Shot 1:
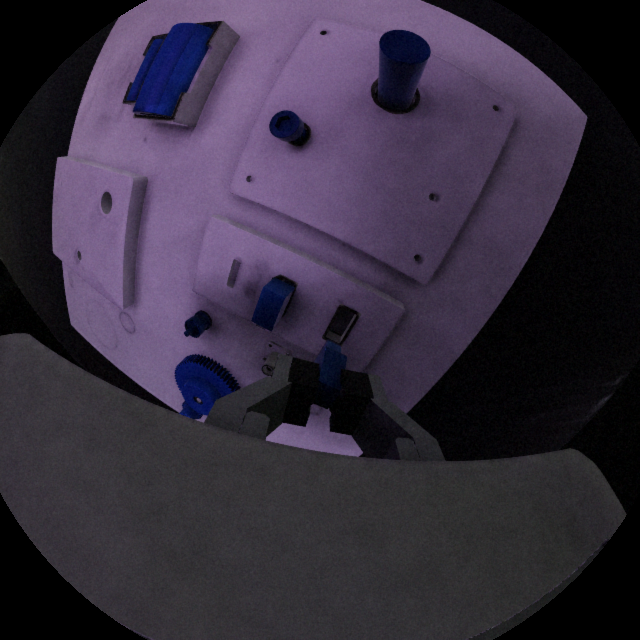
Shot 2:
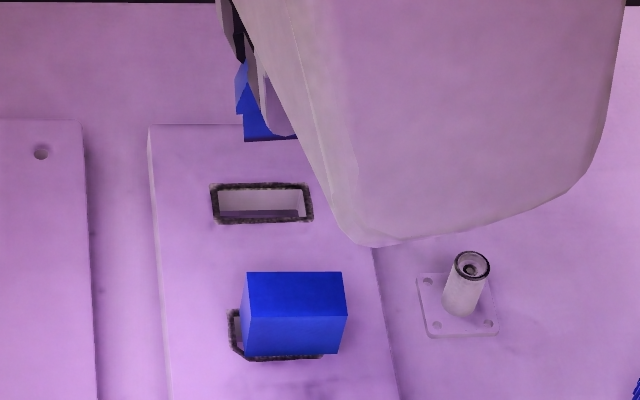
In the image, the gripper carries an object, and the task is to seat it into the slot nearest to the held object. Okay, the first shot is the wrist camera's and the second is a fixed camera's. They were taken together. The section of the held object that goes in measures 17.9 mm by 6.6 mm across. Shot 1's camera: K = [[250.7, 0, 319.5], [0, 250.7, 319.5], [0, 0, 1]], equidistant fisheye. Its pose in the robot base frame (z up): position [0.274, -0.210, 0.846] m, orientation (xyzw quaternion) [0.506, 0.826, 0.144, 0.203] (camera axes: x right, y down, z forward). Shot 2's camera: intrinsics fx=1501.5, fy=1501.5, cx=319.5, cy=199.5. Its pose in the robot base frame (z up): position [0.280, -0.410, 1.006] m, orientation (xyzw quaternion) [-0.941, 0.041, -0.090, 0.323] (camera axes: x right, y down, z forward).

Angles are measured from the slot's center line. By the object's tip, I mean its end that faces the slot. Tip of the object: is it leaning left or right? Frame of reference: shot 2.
Right.
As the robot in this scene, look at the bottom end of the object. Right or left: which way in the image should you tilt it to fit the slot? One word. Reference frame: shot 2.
left
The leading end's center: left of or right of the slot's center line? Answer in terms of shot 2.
Right
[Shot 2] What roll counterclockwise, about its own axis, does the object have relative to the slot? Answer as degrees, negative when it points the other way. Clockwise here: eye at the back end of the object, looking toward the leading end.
-3
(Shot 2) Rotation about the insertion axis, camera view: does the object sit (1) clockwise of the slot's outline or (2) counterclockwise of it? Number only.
1
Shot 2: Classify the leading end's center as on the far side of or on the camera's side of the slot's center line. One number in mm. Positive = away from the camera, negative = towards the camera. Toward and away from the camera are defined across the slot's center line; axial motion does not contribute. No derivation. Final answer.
-3.0
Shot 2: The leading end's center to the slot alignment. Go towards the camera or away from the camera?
Away
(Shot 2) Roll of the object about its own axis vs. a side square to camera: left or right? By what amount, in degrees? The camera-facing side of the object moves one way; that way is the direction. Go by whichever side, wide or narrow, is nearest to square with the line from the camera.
2 degrees right
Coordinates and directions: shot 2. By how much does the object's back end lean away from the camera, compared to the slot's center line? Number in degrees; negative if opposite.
5
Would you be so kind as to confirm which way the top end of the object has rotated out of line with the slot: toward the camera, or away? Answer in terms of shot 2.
Away
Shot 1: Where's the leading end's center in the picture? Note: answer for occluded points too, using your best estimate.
[324, 357]
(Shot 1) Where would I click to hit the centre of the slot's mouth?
[340, 326]
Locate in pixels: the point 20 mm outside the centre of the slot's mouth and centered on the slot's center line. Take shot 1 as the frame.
[335, 346]
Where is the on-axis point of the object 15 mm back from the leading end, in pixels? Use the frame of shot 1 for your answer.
[323, 377]
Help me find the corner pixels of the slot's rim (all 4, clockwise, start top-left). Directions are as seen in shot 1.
[341, 307], [357, 315], [339, 344], [325, 337]
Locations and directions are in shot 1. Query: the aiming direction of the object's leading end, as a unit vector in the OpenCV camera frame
[0.02, -0.38, 0.92]
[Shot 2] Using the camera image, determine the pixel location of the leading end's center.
[284, 130]
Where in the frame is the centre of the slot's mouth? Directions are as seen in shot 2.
[262, 202]
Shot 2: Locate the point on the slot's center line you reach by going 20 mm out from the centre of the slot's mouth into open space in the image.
[272, 148]
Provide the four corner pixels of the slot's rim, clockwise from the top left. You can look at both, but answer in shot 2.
[216, 188], [302, 187], [307, 217], [220, 218]
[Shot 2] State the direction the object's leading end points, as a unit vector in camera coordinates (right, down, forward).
[0.01, 0.69, 0.72]
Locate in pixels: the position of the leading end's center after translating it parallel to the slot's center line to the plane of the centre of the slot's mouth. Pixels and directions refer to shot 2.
[268, 214]
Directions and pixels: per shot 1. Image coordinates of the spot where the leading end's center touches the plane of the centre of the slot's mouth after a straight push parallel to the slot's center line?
[334, 325]
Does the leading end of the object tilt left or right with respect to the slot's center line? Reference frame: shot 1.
Left
